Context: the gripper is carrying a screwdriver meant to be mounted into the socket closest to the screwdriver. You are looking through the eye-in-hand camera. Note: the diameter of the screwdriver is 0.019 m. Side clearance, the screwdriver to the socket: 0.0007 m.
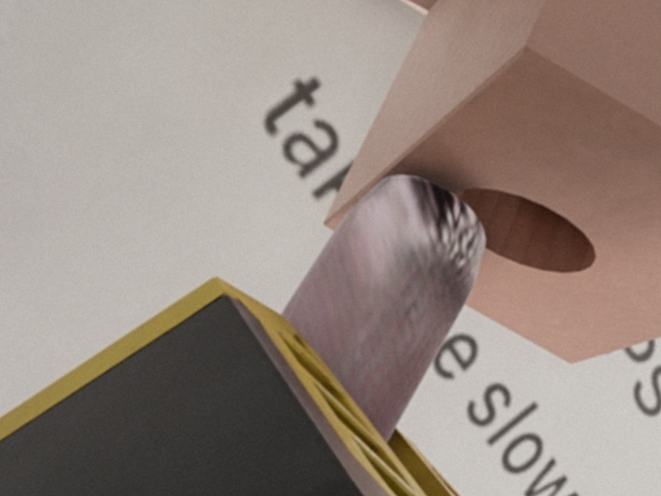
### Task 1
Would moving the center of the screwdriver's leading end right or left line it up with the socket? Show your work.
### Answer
Leading end at [436, 205], socket at [520, 231]
Gap along the axis ≈ 0.9 mm
Pushed straight in, it lands at [439, 200]
Its miss has a component of 86.8 px left
Scale that way ≈ 7.64 px/mm
Offset = 86.8 / 7.64 = 11.4 mm
So: Right
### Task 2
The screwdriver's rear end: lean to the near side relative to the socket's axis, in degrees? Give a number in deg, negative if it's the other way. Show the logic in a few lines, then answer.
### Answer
Leading end at [436, 205]
20 mm back along its center line: [363, 327]
If it were straight, that would be at [376, 338]
The difference has a component of 3.8 px to the near side
At about 2.34 px/mm, that's 3.8 / 2.34 = 1.6 mm
Its rear end leans asin(1.6 / 20) = 5° that way, so its leading end points to the far side
So: 5
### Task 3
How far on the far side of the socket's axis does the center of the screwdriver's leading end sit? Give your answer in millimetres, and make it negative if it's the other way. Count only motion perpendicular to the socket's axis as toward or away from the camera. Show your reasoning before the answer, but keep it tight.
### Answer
Leading end at [436, 205], socket at [520, 231]
Gap along the axis ≈ 0.9 mm
Pushed straight in, it lands at [439, 200]
Its miss has a component of 3.5 px to the far side
Scale that way ≈ 3.06 px/mm
Offset = 3.5 / 3.06 = 1.1 mm
So: 1.1
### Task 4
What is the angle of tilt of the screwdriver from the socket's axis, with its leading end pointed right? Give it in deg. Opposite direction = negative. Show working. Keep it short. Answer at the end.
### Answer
Leading end at [436, 205]
20 mm back along its center line: [363, 327]
If it were straight, that would be at [376, 338]
The difference has a component of 16.1 px left
At about 7.99 px/mm, that's 16.1 / 7.99 = 2.0 mm
Its rear end leans asin(2.0 / 20) = 6° that way, so its leading end points right
So: 6
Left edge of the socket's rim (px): [447, 200]
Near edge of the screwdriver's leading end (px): [446, 178]
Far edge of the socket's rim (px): [505, 258]
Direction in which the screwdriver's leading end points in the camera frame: [0.49, -0.73, 0.47]
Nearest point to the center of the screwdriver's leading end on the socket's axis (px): [517, 237]
